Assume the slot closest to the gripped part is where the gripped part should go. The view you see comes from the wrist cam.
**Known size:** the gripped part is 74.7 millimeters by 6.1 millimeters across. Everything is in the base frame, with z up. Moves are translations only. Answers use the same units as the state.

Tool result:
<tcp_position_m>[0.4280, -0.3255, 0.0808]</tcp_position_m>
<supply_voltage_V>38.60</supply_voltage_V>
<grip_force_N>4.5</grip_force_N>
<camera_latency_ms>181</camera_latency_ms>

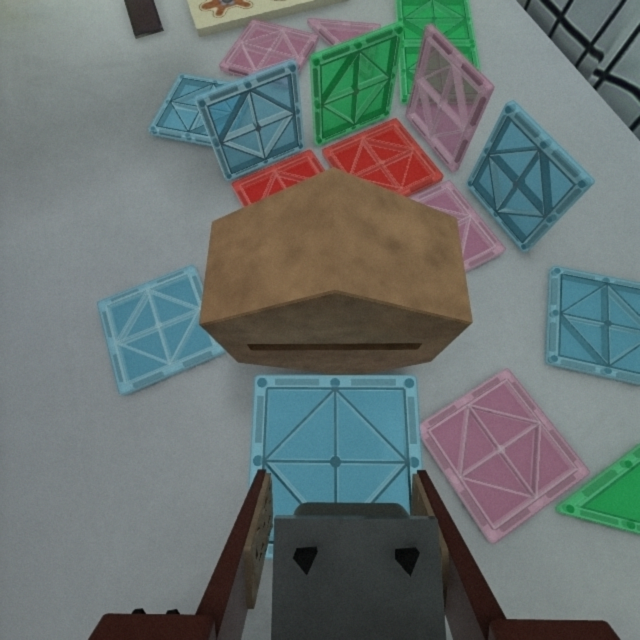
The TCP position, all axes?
[0.4280, -0.3255, 0.0808]
